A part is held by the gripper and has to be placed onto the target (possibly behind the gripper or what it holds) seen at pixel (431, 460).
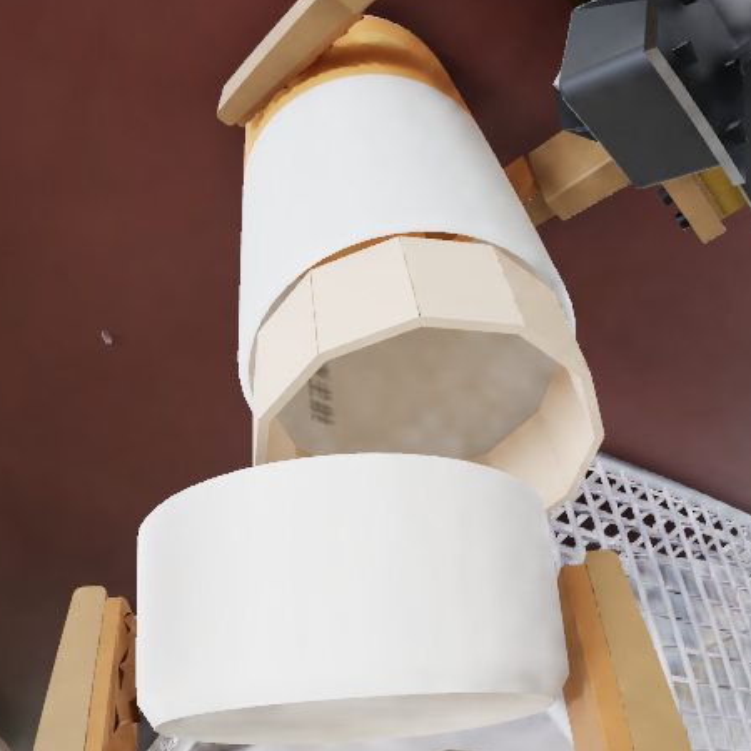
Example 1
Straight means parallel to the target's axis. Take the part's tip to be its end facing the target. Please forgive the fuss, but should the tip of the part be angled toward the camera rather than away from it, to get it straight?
No
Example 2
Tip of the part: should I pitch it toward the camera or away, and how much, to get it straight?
Away, 18°
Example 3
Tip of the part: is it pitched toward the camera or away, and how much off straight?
Toward, 18°
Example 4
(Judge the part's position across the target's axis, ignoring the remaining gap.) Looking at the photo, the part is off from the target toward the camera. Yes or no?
No
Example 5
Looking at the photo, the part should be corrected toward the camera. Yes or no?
Yes
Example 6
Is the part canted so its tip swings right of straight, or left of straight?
Right
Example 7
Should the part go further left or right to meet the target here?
right
